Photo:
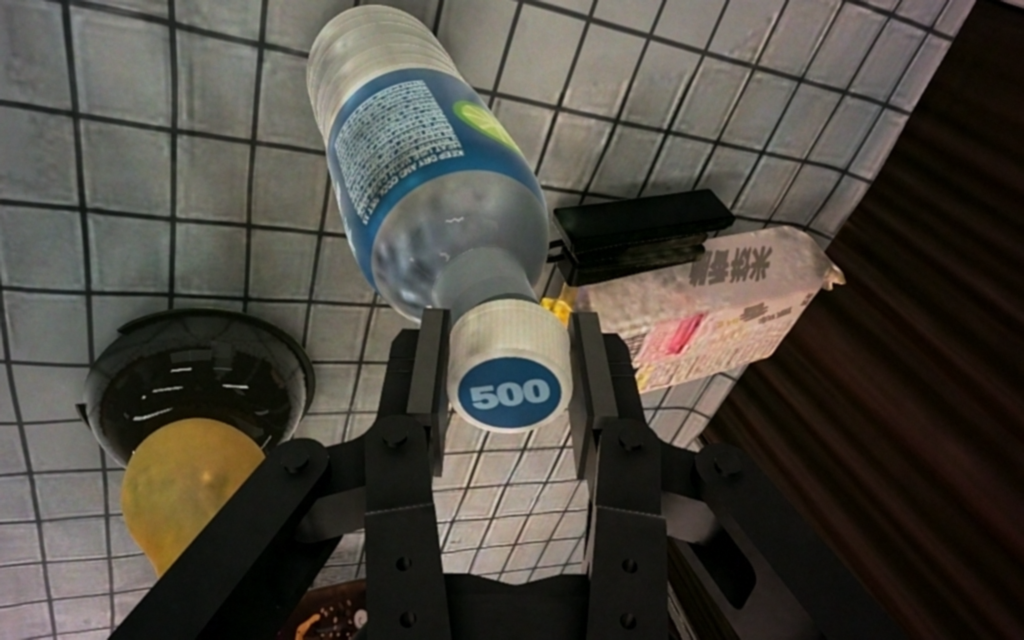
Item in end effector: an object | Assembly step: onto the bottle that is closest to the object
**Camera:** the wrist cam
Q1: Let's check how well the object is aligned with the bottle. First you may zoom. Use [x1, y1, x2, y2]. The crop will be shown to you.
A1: [410, 250, 620, 460]
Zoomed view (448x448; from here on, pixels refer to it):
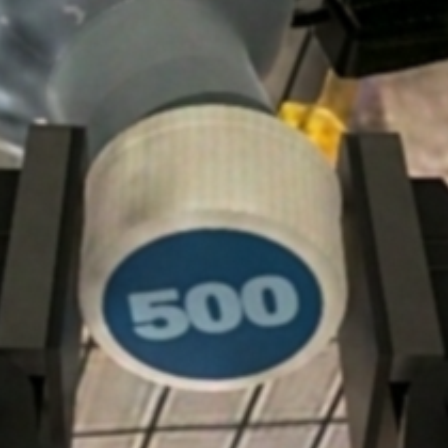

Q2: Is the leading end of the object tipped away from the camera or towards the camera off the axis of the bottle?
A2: away

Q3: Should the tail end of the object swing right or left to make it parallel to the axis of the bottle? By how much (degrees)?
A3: 17° right

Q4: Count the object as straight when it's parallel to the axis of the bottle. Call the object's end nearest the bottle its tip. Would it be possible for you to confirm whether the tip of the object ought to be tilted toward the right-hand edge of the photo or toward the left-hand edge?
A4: It ought to be tilted toward the left-hand edge.
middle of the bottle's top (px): [194, 172]
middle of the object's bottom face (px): [212, 204]
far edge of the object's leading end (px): [249, 290]
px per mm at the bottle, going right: 8.0
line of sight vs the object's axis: 43°
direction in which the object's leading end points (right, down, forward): [-0.01, -0.65, 0.76]
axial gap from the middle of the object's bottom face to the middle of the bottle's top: 6.3 mm
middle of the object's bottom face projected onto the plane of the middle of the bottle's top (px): [196, 171]
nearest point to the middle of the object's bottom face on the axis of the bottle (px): [210, 205]
